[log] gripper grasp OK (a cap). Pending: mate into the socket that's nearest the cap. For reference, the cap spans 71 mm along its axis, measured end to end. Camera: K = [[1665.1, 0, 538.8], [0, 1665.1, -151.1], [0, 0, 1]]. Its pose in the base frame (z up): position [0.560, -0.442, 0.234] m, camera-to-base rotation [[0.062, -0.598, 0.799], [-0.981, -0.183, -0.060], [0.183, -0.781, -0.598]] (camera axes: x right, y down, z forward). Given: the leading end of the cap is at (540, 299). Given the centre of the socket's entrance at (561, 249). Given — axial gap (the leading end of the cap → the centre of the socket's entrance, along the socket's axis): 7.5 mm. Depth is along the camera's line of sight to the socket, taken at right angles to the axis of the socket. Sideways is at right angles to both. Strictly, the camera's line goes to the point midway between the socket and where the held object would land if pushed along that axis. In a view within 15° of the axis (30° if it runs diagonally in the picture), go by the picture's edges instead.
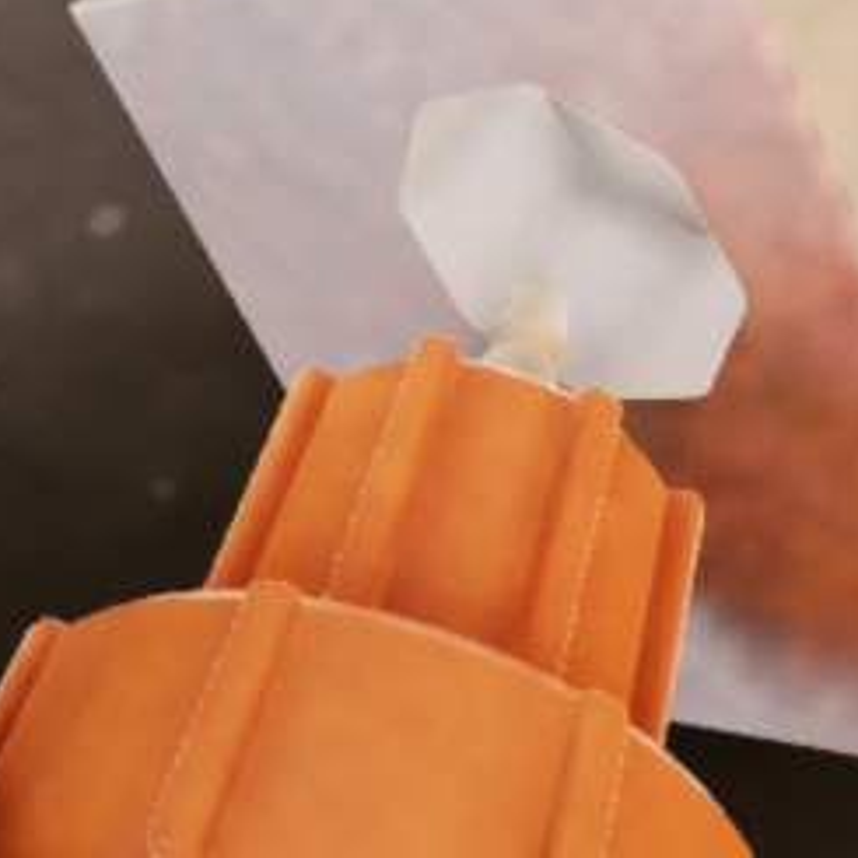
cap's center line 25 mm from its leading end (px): (477, 511)
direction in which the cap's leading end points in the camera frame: [0.23, -0.56, 0.79]
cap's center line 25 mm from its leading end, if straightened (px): (405, 475)
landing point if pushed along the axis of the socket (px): (576, 254)
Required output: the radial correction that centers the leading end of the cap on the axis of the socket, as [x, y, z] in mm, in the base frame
[0.8, 1.5, -0.4]
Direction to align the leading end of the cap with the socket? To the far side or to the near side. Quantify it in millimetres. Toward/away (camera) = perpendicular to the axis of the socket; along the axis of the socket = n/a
far side, 0.8 mm
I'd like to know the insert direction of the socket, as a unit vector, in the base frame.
[0.89, -0.46, 0.00]
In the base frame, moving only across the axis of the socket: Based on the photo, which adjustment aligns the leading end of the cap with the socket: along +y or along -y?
+y
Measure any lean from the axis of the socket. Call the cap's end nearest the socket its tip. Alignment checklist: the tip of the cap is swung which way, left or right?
left
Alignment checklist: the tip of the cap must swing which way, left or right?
right
